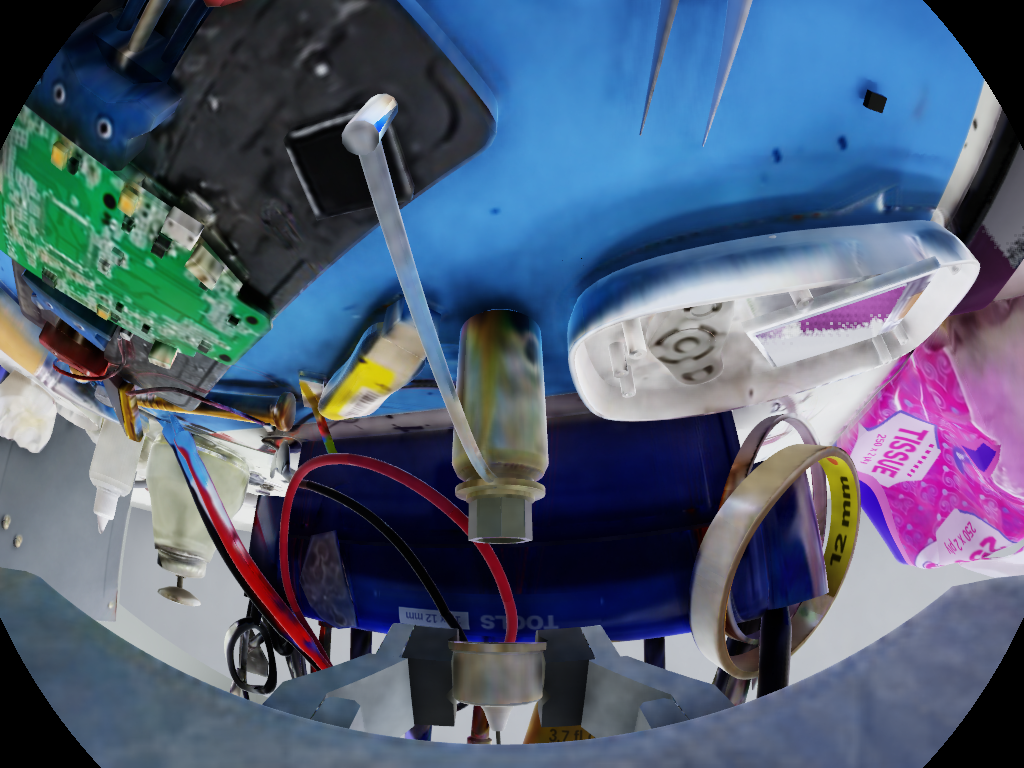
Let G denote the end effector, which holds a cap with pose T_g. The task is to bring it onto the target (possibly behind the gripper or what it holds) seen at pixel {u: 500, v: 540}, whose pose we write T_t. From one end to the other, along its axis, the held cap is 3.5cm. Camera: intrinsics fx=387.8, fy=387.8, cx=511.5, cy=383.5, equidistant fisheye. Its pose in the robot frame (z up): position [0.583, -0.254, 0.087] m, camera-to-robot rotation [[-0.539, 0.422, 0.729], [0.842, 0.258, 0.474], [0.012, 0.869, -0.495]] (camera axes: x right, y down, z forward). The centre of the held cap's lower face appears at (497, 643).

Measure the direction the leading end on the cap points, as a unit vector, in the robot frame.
[0.10, 0.07, -0.99]
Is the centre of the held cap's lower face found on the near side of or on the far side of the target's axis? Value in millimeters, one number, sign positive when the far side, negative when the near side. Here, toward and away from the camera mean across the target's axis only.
-2
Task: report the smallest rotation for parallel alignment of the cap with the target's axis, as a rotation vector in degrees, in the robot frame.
[-4, 6, 0]
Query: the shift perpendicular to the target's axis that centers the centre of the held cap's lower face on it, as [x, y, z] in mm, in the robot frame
[1.2, 1.6, 0.0]
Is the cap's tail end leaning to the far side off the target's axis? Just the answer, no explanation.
No
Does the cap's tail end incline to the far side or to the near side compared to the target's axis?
Near side
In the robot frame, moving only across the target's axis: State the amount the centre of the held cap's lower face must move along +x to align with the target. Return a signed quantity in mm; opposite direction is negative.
1
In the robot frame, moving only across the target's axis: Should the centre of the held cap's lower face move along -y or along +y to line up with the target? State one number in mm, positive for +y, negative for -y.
2
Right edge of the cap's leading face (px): (546, 642)
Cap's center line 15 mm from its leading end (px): (497, 711)
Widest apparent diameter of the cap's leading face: 98 px
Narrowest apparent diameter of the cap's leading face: 3 px
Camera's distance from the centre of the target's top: 8.6 cm
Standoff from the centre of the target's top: 22 mm
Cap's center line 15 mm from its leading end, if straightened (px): (498, 709)
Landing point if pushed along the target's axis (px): (496, 539)
